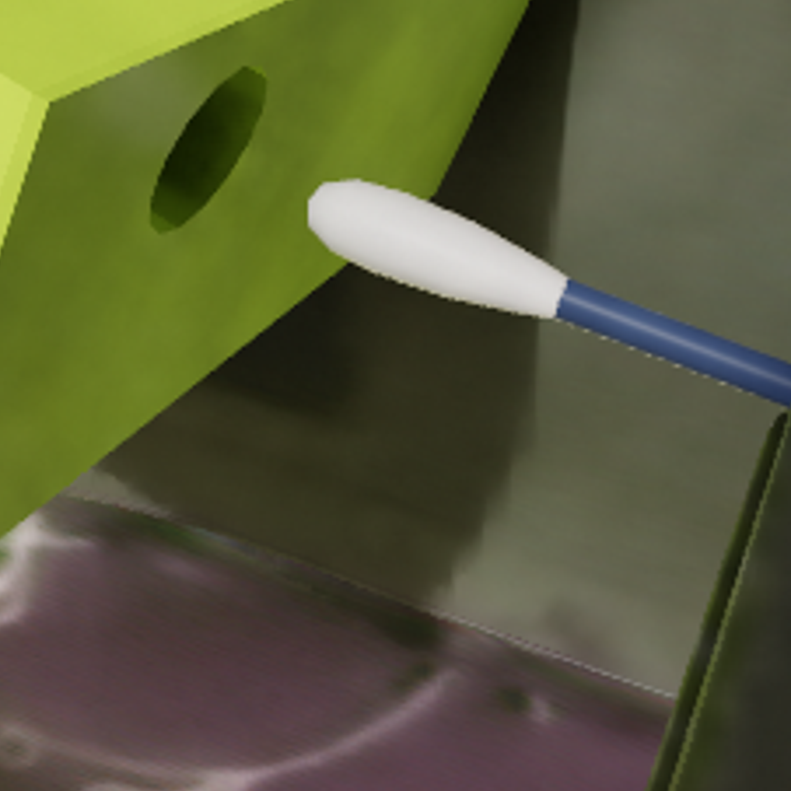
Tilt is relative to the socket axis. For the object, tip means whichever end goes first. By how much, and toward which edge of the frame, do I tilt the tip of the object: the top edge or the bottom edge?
11° toward the top edge
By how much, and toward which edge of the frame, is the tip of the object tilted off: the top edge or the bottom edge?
11° toward the bottom edge
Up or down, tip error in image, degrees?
Down 11°
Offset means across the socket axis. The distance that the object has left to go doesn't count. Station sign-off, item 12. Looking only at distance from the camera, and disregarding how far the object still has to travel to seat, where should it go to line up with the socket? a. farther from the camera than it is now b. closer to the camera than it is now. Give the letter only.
b
